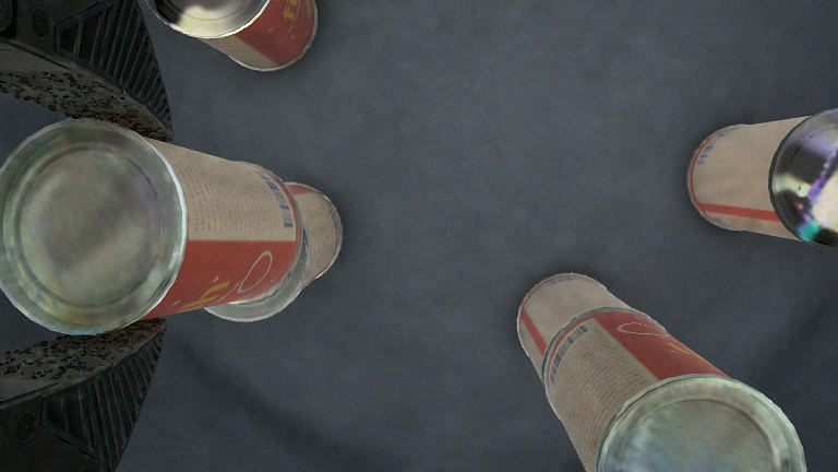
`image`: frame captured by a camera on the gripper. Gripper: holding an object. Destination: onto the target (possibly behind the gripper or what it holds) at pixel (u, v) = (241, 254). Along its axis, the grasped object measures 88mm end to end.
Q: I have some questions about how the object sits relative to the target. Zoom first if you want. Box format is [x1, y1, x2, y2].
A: [0, 0, 390, 390]
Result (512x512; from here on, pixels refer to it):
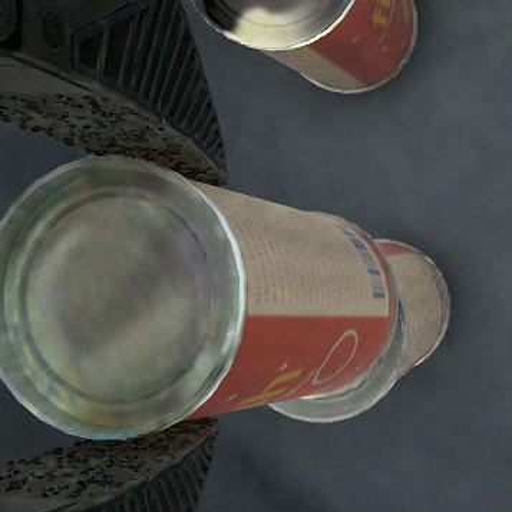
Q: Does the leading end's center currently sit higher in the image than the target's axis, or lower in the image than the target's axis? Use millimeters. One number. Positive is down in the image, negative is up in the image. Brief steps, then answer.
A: Leading end at (310, 305), target at (317, 333)
Gap along the axis ≈ 6.6 mm
Pushed straight on, it lands at (316, 303)
Its miss has a component of 29.2 px up in the image
Scale that way ≈ 3.57 px/mm
Offset = 29.2 / 3.57 = 8.2 mm
Final answer: -8.2
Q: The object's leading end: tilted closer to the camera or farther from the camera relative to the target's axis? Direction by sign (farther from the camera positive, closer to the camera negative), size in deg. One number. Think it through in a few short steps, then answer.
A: Leading end at (310, 305)
50 mm back along its center line: (215, 301)
If it were straight, that would be at (243, 324)
The difference has a component of 18.8 px farther from the camera
At about 4.47 px/mm, that's 18.8 / 4.47 = 4.2 mm
Its rear end leans asin(4.2 / 50) = 5° that way, so its leading end points closer to the camera
Final answer: -5
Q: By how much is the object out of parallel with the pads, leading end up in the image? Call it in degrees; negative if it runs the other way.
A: 0
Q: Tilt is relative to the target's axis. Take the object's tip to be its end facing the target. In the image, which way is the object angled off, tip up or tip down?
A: Tip down
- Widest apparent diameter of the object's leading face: 186 px
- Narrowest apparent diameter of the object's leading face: 175 px
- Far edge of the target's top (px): (233, 363)
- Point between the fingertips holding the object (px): (205, 301)
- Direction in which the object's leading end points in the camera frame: [0.15, 0.01, 0.99]
